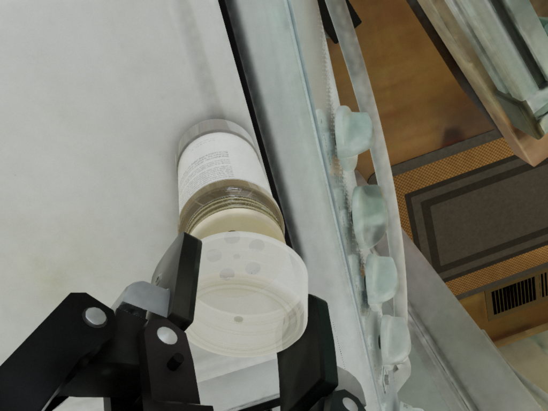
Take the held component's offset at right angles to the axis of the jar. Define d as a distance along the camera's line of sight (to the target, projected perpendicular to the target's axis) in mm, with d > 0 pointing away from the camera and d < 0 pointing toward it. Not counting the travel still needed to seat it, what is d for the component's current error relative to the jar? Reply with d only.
-8

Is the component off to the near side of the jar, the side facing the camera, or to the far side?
near

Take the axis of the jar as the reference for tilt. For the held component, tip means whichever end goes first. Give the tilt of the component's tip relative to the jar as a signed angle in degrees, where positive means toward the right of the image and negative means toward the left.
+14°

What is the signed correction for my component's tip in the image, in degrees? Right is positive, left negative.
-14°

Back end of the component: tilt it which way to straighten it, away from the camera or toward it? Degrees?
Toward the camera, 14°

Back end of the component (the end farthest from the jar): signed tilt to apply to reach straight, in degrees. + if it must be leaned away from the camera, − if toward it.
-14°

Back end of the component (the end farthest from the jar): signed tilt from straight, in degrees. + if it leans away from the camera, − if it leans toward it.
14°
